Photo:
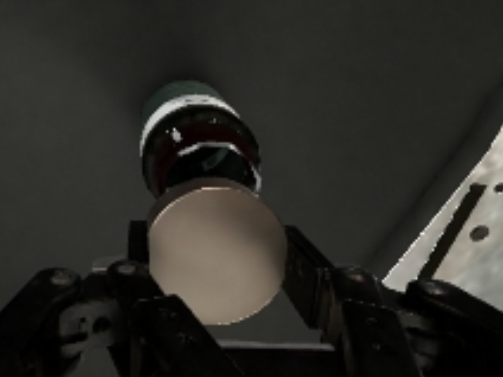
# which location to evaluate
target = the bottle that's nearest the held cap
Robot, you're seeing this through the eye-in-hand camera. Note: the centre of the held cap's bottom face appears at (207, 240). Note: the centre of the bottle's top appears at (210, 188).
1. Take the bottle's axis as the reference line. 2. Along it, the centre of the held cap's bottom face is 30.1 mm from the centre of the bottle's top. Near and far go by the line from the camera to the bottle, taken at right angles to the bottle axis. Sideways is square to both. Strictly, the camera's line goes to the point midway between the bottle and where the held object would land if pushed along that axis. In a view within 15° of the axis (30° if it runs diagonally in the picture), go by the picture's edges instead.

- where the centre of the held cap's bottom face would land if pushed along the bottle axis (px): (196, 205)
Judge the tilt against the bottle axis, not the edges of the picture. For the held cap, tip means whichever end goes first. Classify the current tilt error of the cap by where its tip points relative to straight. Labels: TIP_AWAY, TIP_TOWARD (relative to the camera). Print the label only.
TIP_AWAY
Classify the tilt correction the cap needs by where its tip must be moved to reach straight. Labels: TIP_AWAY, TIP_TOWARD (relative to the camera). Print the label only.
TIP_TOWARD
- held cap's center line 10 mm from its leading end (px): (211, 250)
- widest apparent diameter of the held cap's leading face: 132 px
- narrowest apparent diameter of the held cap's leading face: 123 px
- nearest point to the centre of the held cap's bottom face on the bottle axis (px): (223, 221)
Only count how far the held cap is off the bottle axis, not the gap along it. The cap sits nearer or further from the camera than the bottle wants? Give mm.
Further, 6 mm.
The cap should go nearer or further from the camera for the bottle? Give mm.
Nearer, 6 mm.
